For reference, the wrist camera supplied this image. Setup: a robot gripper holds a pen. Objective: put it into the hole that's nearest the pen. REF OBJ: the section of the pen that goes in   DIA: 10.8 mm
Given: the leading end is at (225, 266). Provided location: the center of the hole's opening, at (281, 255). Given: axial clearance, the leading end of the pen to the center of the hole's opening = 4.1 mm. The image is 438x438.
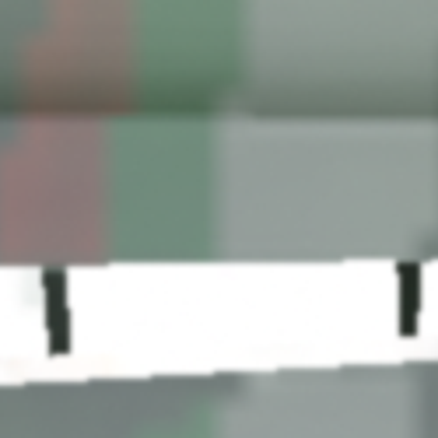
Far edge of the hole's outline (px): (281, 273)
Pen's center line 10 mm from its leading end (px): (228, 317)
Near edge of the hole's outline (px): (281, 236)
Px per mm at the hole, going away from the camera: 3.2
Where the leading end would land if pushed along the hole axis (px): (224, 244)
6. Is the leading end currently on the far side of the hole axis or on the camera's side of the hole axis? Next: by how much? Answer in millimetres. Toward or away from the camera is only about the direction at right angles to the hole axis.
4 mm to the camera's side
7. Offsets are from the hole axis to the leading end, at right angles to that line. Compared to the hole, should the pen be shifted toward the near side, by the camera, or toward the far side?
Toward the far side, 4 mm.
